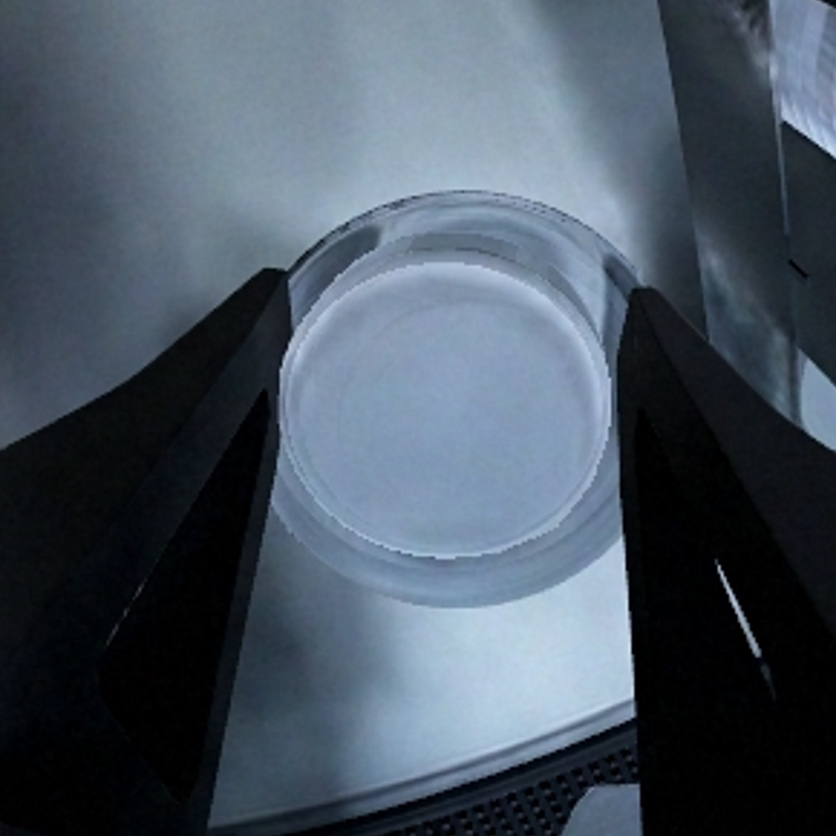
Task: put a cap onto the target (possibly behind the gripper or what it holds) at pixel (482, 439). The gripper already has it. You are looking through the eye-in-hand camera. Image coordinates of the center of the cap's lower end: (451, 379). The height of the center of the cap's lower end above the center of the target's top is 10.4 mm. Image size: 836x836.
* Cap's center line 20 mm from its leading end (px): (452, 413)
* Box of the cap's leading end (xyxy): [295, 230, 606, 520]
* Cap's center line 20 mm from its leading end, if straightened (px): (462, 391)
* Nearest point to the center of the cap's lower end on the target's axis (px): (489, 449)
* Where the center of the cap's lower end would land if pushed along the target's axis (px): (446, 374)
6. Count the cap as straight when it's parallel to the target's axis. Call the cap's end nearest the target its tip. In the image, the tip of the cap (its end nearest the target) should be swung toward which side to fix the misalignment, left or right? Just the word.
left
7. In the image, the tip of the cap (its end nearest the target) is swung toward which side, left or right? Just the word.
right
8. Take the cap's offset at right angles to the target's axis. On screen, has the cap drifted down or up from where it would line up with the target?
Up
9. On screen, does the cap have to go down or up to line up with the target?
Down
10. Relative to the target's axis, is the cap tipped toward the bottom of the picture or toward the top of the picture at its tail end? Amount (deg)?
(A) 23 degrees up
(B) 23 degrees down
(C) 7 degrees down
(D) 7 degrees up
C
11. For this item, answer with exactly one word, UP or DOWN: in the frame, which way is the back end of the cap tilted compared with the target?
DOWN
